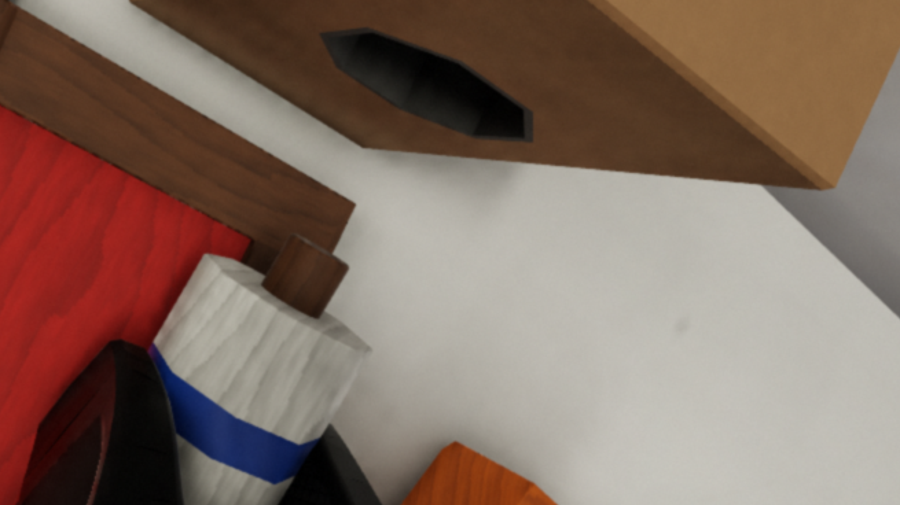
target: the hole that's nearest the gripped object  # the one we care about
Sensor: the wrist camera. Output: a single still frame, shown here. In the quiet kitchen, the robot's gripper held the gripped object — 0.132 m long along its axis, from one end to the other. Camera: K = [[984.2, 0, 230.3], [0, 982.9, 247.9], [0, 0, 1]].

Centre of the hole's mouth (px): [426, 88]
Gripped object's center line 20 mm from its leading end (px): [244, 377]
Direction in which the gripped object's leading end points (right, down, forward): [0.50, -0.86, -0.11]
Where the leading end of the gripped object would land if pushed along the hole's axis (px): [402, 85]
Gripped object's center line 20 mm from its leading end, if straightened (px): [253, 386]
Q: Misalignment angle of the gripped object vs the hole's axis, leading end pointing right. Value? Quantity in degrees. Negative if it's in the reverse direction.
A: 5
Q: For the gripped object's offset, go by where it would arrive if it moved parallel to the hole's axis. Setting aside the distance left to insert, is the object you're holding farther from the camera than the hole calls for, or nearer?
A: Farther
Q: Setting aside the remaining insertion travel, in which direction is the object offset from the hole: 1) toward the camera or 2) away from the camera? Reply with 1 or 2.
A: 2
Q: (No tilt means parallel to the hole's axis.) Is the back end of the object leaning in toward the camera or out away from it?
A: away
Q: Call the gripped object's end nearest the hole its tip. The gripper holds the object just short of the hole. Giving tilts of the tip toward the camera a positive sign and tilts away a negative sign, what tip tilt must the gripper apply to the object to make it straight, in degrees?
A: -9°
